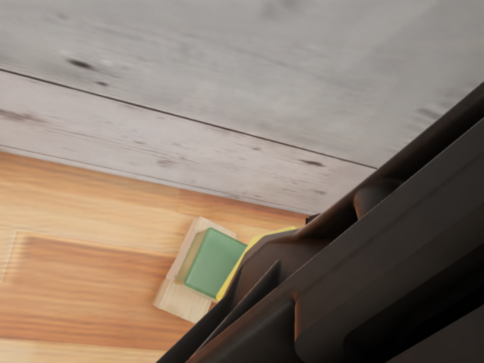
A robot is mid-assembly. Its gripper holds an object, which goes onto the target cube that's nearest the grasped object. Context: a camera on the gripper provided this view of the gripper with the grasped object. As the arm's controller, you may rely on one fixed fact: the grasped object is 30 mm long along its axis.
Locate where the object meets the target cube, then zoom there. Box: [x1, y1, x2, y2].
[120, 133, 350, 363]
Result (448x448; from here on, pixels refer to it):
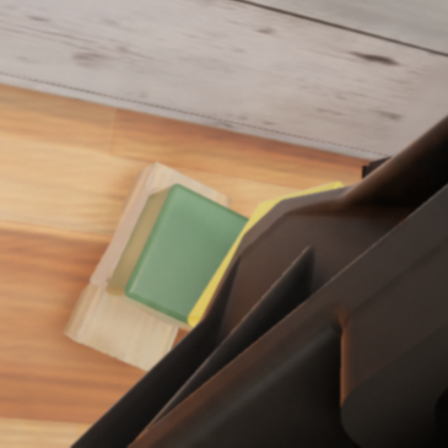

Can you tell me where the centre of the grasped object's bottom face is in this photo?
(277, 300)

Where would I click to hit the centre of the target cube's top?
(201, 261)

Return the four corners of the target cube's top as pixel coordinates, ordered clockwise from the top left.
(175, 180), (274, 229), (229, 343), (123, 295)

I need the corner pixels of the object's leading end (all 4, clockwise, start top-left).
(260, 199), (359, 280), (294, 406), (183, 321)

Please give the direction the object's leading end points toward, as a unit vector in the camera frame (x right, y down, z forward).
[-0.42, 0.25, 0.87]

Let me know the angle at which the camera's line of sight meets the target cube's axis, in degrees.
17°

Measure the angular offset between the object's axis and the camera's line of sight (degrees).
28°

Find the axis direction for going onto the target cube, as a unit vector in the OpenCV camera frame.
[-0.33, 0.22, 0.92]

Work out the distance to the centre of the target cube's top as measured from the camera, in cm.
18.4 cm

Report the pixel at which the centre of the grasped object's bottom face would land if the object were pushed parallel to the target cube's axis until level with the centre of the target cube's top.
(223, 294)

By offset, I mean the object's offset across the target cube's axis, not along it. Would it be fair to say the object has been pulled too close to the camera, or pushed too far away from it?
pushed

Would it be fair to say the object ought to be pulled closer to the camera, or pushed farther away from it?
pulled

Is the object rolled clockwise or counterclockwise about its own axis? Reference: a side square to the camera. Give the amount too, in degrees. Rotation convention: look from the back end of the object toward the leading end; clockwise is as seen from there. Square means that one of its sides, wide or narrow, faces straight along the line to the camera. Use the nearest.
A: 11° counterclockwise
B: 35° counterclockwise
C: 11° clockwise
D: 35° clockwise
D

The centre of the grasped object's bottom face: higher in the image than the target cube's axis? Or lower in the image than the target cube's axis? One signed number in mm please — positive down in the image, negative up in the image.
7.8

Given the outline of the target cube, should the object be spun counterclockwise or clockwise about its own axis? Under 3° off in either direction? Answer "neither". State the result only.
Counterclockwise

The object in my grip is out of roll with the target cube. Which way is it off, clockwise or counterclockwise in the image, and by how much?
Clockwise, by 12°.

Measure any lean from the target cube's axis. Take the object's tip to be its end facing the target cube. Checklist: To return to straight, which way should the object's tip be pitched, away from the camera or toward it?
The tip should be pitched 6° away from the camera.

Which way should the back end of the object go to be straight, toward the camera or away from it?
Toward the camera, by 6°.
